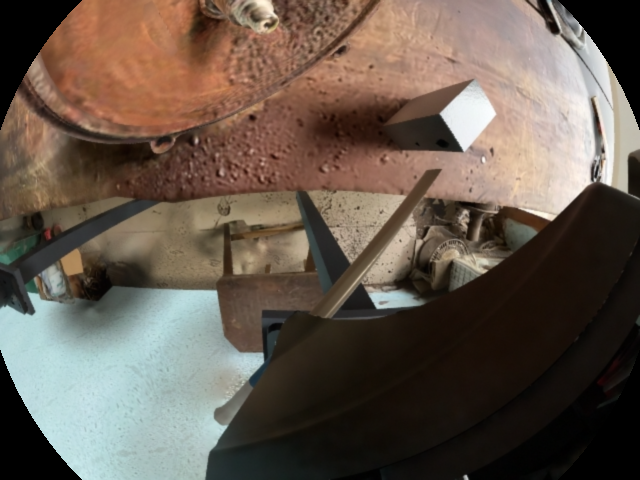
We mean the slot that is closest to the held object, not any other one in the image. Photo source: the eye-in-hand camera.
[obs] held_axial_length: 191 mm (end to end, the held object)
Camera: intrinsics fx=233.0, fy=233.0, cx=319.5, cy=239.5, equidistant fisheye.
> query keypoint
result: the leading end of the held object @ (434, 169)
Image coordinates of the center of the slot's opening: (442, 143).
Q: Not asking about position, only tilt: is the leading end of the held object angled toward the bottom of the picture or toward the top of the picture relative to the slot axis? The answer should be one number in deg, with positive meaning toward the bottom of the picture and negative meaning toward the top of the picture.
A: -6
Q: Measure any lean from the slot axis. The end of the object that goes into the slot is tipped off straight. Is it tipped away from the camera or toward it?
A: away
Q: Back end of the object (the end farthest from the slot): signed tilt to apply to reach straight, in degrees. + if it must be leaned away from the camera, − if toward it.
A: 11°
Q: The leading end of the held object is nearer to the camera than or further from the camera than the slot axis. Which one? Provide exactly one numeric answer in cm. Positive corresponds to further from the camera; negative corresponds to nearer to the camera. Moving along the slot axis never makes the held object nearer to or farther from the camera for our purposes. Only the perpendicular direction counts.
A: -0.4
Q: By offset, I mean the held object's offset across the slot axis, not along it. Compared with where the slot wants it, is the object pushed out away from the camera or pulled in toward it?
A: Pulled in
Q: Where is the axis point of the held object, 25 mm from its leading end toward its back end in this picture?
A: (410, 202)
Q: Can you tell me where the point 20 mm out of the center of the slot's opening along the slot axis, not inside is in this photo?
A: (421, 165)
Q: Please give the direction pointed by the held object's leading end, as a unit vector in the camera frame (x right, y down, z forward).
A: [0.64, -0.77, 0.06]
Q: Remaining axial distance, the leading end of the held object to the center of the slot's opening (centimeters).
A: 1.8 cm
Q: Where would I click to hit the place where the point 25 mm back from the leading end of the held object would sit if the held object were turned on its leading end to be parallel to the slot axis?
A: (404, 200)
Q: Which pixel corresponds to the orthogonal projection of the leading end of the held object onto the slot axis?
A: (423, 163)
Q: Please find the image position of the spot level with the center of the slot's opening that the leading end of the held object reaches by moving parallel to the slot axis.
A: (452, 149)
